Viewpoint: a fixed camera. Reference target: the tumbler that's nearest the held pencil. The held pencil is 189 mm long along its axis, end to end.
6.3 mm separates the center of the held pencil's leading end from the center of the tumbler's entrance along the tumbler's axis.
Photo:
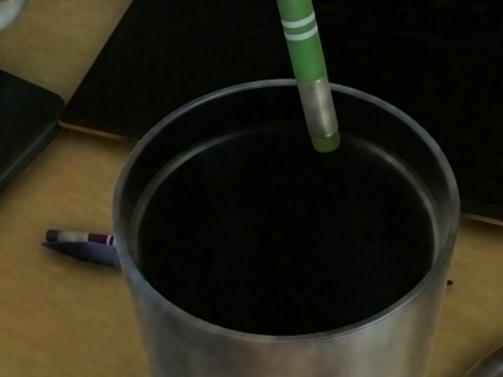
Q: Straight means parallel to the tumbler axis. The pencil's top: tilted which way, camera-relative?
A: Away from the camera.

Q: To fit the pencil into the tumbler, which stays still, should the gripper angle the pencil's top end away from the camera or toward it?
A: Angle the top end 12 degrees toward the camera.

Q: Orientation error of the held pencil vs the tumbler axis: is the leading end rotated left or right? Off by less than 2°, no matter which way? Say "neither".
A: right

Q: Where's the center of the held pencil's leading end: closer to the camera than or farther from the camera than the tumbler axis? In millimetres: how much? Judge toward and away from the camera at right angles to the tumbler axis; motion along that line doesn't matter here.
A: farther, 9.4 mm

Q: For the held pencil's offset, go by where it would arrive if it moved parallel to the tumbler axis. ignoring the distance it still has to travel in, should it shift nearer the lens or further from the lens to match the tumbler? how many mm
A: nearer the lens, 9.4 mm

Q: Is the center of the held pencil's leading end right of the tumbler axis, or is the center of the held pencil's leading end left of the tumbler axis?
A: right

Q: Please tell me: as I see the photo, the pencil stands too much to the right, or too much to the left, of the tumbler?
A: Too much to the right

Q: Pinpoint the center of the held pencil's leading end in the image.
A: [327, 146]

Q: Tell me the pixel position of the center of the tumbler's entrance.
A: [282, 196]

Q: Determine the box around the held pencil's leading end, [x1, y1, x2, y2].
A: [314, 139, 340, 154]

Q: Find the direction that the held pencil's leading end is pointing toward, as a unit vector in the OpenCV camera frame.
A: [0.28, 0.75, 0.60]

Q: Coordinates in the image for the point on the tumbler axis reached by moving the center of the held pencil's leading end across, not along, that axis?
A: [281, 177]

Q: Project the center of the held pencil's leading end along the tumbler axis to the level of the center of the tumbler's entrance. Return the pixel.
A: [326, 165]

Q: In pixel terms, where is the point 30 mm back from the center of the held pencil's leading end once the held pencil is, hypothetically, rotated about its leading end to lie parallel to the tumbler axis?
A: [330, 45]
